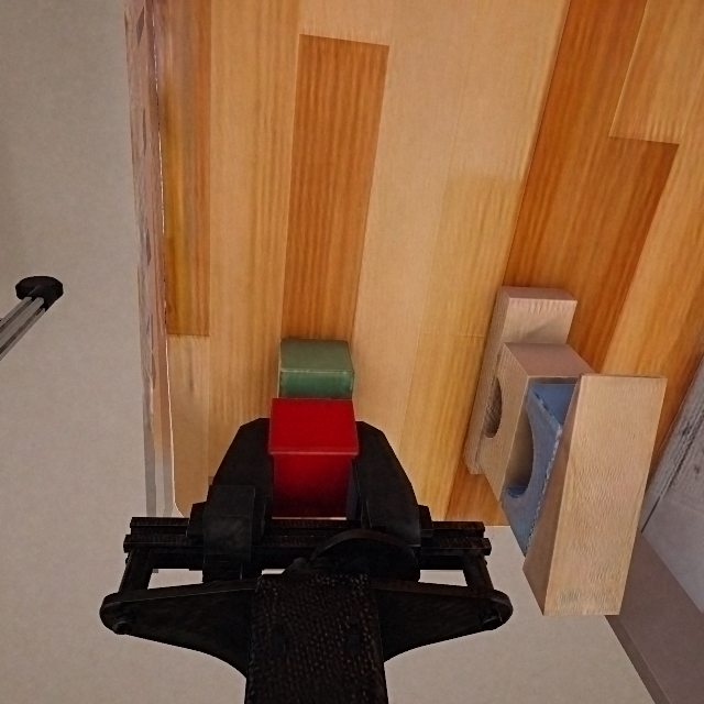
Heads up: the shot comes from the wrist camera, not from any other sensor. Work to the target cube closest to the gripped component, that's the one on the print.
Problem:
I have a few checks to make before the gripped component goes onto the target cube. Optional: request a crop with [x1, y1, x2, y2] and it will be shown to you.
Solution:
[220, 320, 430, 530]
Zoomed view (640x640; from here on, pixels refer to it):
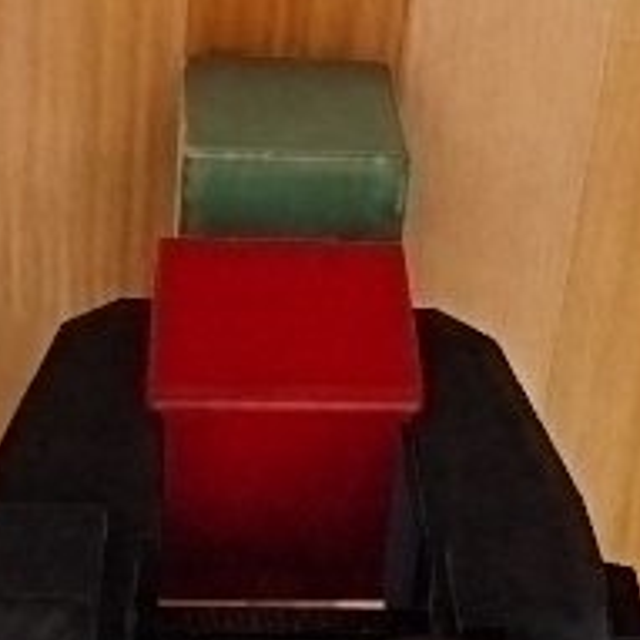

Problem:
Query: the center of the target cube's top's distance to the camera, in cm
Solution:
23.3 cm

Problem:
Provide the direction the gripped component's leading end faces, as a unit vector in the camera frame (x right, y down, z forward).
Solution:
[-0.08, -0.51, 0.86]

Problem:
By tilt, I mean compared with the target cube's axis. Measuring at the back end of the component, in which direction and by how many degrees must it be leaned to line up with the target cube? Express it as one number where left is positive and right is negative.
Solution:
-2°

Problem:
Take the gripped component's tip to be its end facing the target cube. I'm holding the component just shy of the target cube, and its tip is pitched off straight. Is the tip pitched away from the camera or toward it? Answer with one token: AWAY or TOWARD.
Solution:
TOWARD

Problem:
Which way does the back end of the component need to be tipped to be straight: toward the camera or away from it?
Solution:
The back end needs to be tipped toward the camera.

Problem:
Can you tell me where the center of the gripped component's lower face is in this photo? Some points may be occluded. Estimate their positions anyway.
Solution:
(274, 336)

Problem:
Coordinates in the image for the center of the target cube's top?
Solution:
(290, 253)

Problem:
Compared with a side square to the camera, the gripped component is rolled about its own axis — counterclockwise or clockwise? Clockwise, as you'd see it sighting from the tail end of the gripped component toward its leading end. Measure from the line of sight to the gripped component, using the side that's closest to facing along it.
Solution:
clockwise

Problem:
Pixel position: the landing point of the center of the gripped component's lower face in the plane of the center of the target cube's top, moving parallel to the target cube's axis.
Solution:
(267, 240)

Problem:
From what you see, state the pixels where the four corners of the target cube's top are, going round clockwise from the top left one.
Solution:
(180, 147), (413, 155), (391, 352), (171, 348)

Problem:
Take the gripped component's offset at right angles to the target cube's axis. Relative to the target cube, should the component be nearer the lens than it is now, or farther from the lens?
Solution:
Farther

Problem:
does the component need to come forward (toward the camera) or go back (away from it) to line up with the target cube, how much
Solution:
back, 2.4 mm

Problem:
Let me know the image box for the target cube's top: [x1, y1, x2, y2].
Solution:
[171, 147, 413, 352]

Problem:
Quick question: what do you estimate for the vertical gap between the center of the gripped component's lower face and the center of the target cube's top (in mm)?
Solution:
22.0

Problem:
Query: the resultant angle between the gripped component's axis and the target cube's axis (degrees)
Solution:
4
